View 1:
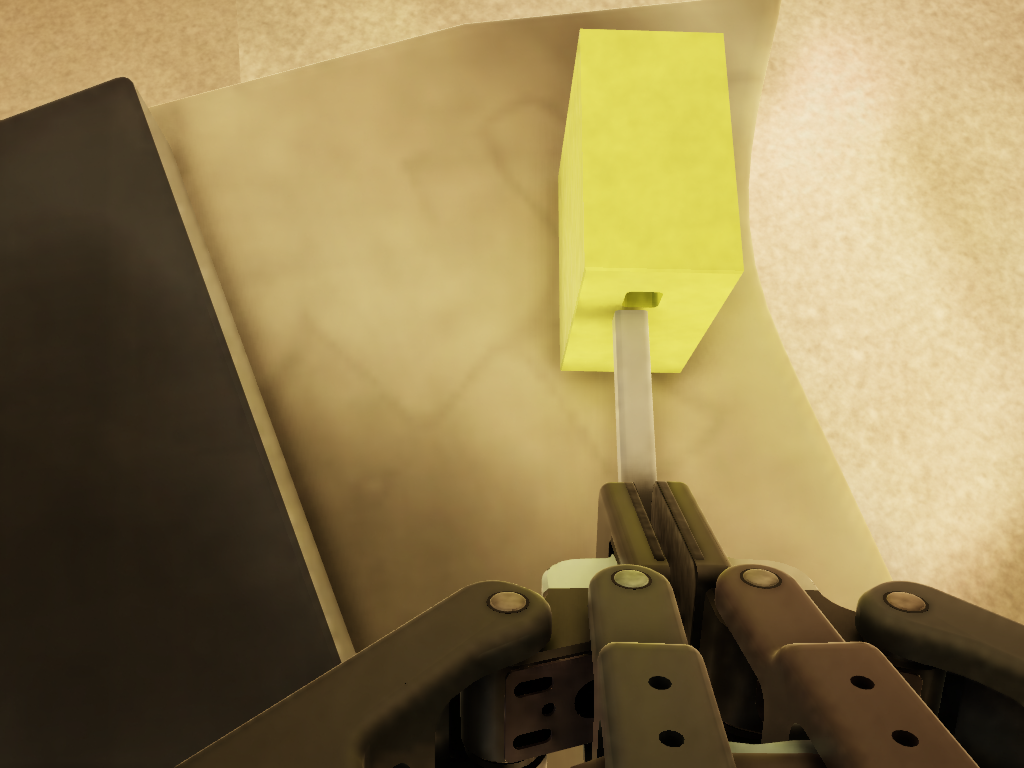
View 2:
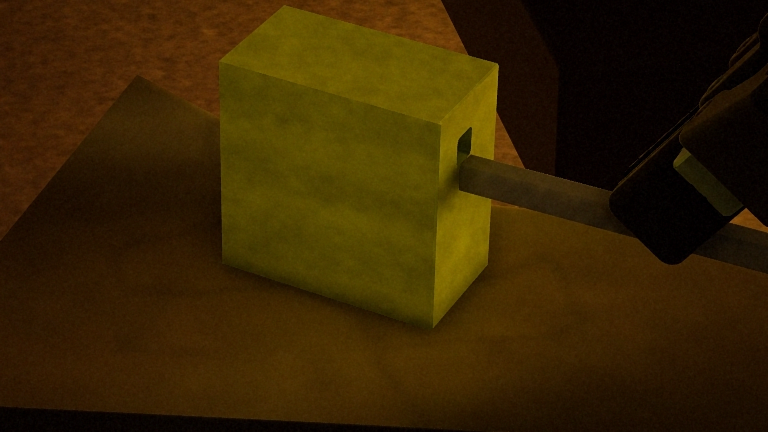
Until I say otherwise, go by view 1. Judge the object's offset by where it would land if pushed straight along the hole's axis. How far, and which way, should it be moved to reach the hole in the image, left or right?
2.8 mm right
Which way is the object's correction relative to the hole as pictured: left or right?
Right
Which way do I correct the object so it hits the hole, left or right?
right
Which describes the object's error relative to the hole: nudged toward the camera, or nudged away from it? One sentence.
It's nudged away from the camera.
